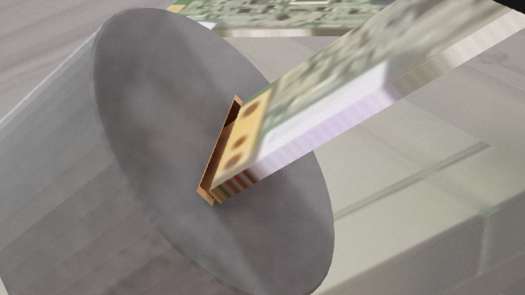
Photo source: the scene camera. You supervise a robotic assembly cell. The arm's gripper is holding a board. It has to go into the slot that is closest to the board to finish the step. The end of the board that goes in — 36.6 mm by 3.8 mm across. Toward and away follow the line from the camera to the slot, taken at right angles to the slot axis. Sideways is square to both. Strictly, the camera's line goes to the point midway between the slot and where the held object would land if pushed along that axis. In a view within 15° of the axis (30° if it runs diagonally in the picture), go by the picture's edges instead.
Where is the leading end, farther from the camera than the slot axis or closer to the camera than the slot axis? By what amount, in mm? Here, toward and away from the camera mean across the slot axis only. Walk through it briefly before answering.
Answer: Leading end at (231, 150), slot at (224, 146)
Gap along the axis ≈ 1.3 mm
Pushed straight in, it lands at (227, 153)
Its miss has a component of 1.9 px closer to the camera
Scale that way ≈ 2.21 px/mm
Offset = 1.9 / 2.21 = 0.9 mm
Answer: Closer, 0.9 mm
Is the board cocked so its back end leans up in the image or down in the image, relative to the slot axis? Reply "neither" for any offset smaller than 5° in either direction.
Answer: neither
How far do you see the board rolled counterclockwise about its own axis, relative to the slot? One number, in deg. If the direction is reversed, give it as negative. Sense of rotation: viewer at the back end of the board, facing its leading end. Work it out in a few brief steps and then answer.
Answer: Across its leading end, its midline runs from (225, 144) to (236, 155)
Matched to the slot, that would run from (225, 144) to (236, 156)
So it's rolled about 1° counterclockwise
Answer: 1
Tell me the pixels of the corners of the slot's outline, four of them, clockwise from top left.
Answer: (234, 99), (246, 111), (213, 199), (199, 186)
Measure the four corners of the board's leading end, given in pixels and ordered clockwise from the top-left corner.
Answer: (240, 103), (250, 114), (220, 203), (208, 191)
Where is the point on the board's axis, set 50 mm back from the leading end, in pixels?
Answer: (417, 34)
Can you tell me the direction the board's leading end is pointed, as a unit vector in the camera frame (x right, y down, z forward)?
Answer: [-0.69, 0.42, 0.59]
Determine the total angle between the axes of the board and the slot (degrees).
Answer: 3°
